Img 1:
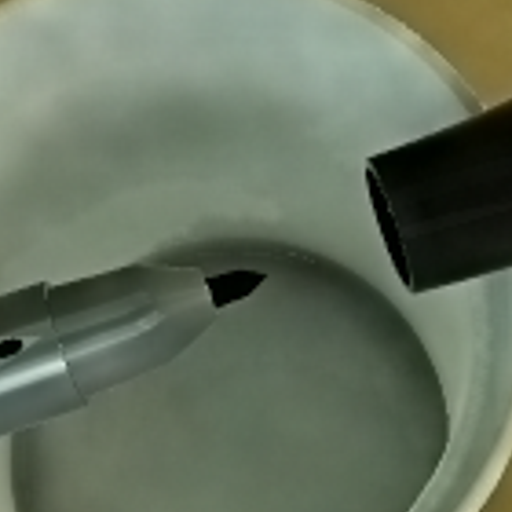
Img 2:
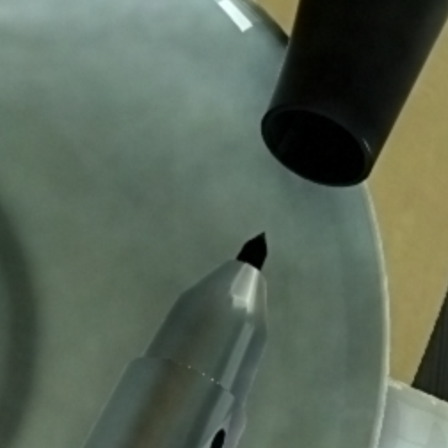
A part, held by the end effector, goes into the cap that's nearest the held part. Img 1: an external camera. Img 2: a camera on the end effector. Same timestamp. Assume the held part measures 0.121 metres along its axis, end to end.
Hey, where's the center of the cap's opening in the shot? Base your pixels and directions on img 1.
(388, 227)
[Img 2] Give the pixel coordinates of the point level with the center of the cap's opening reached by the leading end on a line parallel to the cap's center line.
(307, 150)
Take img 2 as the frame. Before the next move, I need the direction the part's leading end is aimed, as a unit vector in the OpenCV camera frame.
[0.37, -0.67, 0.64]
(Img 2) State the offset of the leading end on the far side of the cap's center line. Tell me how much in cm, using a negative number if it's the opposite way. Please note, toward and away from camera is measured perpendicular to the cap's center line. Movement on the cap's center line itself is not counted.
0.2
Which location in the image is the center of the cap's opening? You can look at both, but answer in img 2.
(315, 147)
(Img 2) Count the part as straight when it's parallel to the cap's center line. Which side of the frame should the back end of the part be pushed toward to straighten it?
Left
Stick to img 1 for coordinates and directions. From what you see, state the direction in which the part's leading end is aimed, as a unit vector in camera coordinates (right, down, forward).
[0.95, -0.32, 0.00]
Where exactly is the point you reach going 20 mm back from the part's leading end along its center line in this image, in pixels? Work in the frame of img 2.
(199, 365)
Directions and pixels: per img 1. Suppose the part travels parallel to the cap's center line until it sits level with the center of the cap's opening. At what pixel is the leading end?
(389, 235)
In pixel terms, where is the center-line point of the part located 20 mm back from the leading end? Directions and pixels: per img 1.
(101, 331)
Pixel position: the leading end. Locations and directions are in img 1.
(269, 274)
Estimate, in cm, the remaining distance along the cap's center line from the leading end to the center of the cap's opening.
1.4 cm
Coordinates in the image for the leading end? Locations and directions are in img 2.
(264, 231)
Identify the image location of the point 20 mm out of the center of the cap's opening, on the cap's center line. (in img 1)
(217, 282)
